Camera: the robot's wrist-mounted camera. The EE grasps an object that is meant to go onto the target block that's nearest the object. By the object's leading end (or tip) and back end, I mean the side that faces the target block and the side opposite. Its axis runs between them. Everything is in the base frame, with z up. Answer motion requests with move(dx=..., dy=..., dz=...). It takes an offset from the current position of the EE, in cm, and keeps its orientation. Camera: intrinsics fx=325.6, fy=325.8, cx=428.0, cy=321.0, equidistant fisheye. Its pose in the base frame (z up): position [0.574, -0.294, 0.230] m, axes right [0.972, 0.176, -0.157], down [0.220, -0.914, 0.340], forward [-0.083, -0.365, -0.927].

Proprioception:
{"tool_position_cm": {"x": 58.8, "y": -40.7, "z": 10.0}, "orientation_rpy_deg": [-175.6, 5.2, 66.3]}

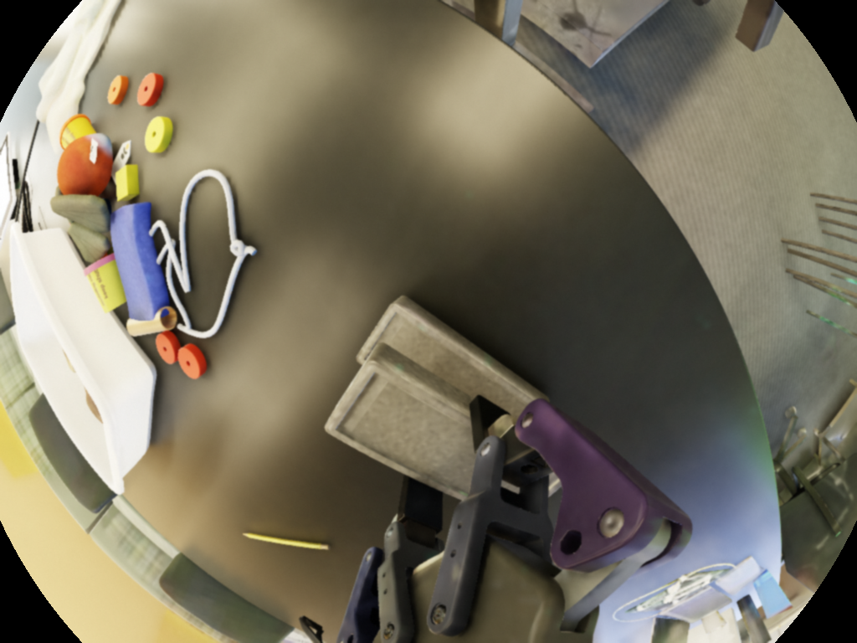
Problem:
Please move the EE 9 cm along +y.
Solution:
move(dx=0.0, dy=9.0, dz=0.0)

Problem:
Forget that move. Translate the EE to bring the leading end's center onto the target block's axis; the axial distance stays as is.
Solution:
move(dx=-0.3, dy=1.0, dz=0.0)
